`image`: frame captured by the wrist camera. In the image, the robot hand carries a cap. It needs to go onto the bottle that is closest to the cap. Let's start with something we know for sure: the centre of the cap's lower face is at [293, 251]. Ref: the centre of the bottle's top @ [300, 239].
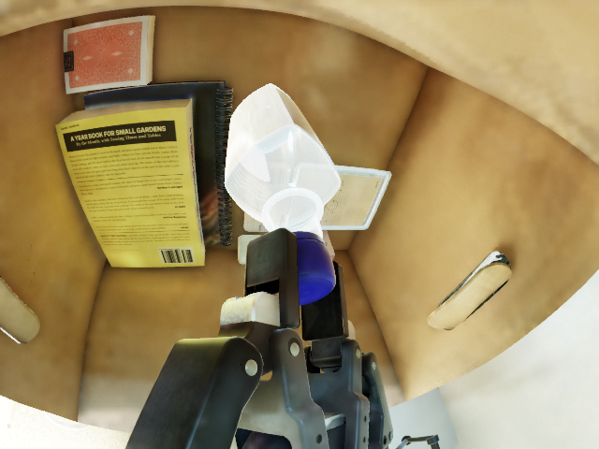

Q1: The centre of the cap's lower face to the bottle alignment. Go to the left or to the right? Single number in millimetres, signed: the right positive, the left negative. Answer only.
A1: +4.4

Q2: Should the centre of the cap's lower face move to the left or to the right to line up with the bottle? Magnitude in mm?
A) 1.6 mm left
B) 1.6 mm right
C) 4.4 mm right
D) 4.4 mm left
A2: C

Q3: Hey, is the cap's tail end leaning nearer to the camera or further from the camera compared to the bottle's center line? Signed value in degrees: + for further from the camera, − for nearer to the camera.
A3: +6
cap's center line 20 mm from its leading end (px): [302, 288]
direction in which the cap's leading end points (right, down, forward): [-0.21, -0.74, 0.64]
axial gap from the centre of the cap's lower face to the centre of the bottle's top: 5.3 mm
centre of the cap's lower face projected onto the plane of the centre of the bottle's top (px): [291, 242]
